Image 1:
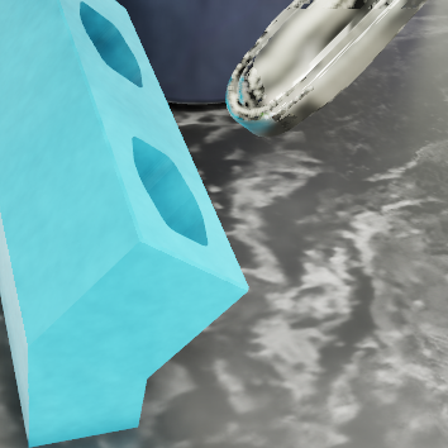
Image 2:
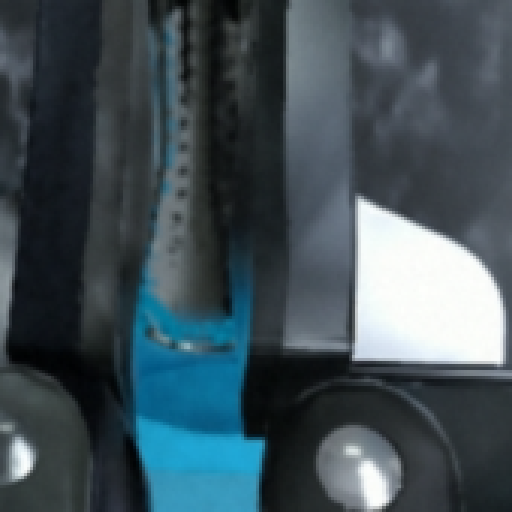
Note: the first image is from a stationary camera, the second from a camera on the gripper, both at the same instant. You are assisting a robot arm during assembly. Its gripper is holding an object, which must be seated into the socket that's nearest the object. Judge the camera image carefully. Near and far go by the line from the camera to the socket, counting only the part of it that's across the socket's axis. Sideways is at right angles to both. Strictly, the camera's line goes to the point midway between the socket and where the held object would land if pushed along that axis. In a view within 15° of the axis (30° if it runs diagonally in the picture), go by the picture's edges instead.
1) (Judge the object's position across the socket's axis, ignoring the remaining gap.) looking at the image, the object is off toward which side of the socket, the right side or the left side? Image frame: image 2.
the left side

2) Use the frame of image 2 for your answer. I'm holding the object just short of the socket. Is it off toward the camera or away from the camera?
It's off away from the camera.
